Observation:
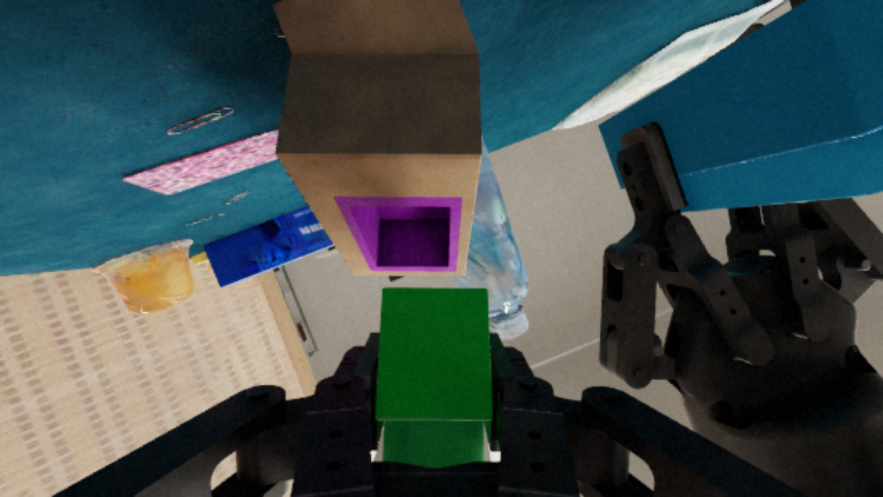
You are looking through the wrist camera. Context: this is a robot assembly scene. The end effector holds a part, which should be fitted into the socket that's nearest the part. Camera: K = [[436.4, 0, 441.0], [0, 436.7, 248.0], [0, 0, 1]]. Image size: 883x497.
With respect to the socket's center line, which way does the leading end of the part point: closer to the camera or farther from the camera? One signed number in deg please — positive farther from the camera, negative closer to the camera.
0
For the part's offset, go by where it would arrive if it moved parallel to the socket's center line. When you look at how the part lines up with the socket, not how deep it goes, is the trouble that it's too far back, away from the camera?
No
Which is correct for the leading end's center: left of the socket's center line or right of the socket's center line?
Right
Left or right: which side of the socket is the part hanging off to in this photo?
right
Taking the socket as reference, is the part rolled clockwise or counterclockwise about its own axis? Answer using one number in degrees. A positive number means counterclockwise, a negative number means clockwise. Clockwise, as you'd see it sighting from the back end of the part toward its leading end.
-2
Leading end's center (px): [434, 311]
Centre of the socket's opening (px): [407, 241]
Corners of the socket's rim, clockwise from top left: [348, 206], [450, 206], [448, 267], [376, 266]
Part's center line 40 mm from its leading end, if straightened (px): [432, 433]
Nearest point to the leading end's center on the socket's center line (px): [404, 321]
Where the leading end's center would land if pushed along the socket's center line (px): [435, 223]
